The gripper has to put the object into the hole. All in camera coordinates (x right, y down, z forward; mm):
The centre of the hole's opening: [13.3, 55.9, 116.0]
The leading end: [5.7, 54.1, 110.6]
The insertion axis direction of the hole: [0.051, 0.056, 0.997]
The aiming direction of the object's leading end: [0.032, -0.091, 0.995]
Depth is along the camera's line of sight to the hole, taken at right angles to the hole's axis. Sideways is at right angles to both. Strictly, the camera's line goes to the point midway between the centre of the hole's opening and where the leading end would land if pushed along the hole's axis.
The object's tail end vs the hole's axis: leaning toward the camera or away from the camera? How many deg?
Away, 9°
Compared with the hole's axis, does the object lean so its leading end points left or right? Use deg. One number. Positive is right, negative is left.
0
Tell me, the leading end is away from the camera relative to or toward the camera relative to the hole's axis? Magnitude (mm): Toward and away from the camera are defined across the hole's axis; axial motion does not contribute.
Toward, 2 mm
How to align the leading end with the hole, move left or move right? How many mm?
Right, 7 mm
